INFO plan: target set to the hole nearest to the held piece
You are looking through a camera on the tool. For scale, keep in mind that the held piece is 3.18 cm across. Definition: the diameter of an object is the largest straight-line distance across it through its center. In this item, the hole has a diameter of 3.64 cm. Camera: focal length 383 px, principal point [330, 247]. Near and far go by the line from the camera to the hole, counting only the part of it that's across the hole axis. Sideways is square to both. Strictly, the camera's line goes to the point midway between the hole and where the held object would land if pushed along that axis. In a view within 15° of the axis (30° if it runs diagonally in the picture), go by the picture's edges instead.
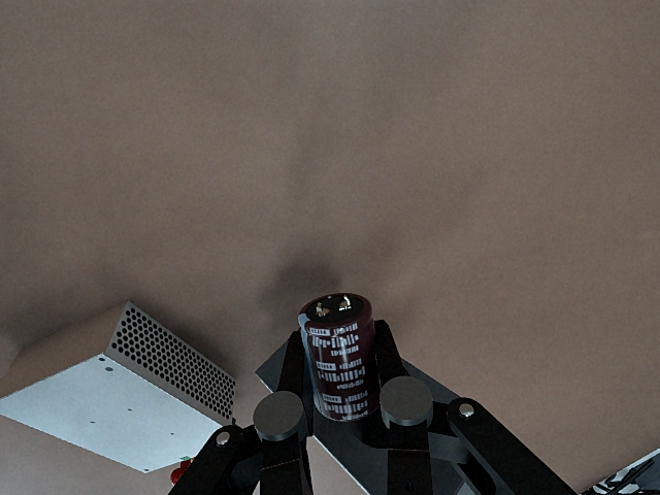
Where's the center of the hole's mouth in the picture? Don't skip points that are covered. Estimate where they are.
[382, 409]
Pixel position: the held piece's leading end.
[348, 397]
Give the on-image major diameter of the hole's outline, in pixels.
74 px
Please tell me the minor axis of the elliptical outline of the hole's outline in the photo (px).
71 px
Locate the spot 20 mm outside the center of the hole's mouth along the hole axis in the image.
[372, 390]
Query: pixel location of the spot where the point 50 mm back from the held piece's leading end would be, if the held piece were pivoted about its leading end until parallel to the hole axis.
[311, 335]
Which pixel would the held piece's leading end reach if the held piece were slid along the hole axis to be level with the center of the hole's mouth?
[360, 416]
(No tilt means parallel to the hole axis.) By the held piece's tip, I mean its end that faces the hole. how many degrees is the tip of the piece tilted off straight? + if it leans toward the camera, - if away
+18°
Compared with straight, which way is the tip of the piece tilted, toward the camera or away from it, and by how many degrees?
Toward the camera, 18°
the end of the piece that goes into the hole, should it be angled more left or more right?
right
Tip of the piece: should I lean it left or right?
Right.
